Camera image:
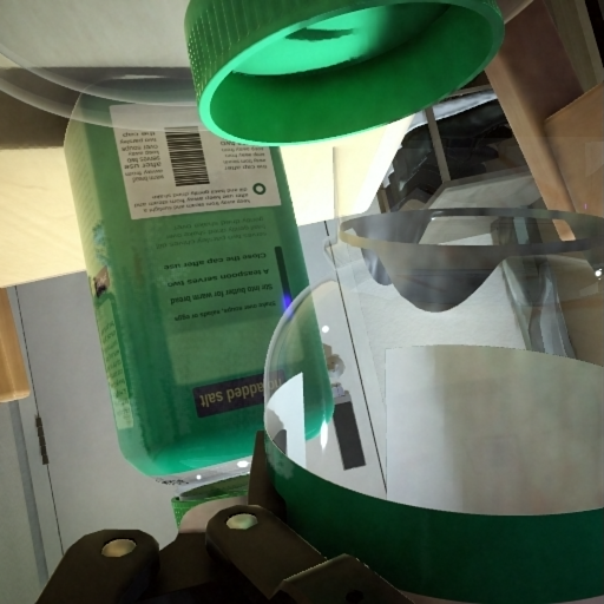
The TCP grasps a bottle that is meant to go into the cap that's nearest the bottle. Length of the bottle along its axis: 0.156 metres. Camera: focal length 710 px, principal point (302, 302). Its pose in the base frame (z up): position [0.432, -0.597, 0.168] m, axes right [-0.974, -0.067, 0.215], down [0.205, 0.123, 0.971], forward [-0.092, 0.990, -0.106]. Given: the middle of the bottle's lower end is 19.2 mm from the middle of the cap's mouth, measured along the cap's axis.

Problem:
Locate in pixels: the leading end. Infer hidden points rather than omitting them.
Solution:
(474, 141)

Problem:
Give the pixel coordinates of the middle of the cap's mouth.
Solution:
(349, 82)

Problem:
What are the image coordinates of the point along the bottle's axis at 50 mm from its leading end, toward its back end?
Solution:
(468, 404)

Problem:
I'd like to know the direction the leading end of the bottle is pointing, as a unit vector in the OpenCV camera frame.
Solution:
[-0.04, -0.97, -0.24]

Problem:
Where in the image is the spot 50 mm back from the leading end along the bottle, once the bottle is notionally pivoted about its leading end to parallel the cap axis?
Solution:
(544, 419)

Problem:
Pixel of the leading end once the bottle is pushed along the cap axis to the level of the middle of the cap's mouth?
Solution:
(448, 41)

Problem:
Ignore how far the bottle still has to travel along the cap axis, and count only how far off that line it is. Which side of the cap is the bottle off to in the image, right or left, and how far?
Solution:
Right, 19.4 mm

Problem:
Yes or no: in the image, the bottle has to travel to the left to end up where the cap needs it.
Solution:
Yes

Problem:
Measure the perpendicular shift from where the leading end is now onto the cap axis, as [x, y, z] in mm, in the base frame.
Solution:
[17.0, 10.4, 0.0]

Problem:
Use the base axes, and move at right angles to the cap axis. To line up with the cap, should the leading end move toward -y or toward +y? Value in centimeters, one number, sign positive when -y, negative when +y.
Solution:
-1.04

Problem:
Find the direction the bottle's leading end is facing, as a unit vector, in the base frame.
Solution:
[-0.14, -0.36, -0.92]

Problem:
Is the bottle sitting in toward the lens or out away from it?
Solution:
in

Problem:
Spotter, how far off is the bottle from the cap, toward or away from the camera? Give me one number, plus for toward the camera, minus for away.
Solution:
+4.9 mm

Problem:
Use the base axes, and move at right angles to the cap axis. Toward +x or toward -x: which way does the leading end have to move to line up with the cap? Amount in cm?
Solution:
+x, 1.70 cm

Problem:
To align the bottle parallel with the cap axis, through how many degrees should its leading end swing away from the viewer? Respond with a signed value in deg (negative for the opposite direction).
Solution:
18

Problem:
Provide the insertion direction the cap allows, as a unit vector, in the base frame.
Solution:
[0.00, 0.00, -1.00]

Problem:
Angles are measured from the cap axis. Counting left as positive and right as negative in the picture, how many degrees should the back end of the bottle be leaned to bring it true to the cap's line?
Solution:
-14°

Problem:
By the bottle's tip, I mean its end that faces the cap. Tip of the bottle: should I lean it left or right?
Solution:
Left.
